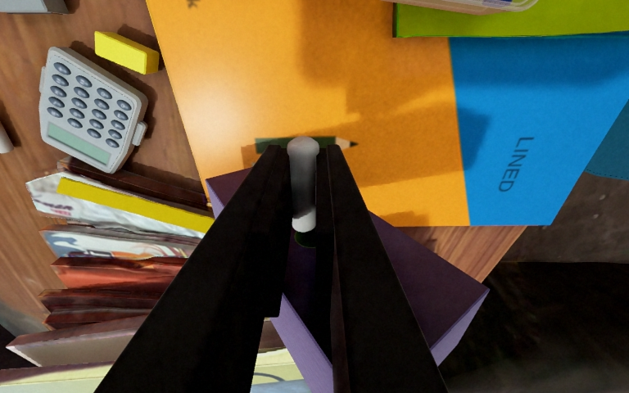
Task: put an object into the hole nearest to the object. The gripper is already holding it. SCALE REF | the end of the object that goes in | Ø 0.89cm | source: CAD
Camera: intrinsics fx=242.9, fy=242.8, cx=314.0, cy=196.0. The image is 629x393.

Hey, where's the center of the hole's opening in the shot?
[311, 235]
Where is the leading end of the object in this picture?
[304, 227]
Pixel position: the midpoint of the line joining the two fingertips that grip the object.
[304, 180]
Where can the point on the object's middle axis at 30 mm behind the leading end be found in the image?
[303, 146]
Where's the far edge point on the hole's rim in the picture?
[311, 225]
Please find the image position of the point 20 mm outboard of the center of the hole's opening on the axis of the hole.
[311, 186]
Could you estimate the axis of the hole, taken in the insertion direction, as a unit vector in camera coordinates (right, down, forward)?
[0.00, 0.85, 0.53]
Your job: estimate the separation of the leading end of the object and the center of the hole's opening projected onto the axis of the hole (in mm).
2.8 mm
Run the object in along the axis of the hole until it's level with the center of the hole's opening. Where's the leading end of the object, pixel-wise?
[304, 233]
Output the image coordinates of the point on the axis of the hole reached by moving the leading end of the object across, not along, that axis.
[311, 229]
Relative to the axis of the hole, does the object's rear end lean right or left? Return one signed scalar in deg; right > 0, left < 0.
+0.8
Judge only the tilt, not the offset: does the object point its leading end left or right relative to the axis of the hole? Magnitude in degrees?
Left, 0.8°
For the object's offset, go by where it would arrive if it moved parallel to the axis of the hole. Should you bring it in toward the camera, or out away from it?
In toward the camera
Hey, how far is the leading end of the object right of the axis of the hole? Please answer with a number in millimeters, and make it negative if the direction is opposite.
-2.7
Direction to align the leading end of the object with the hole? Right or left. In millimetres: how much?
Right, 2.7 mm
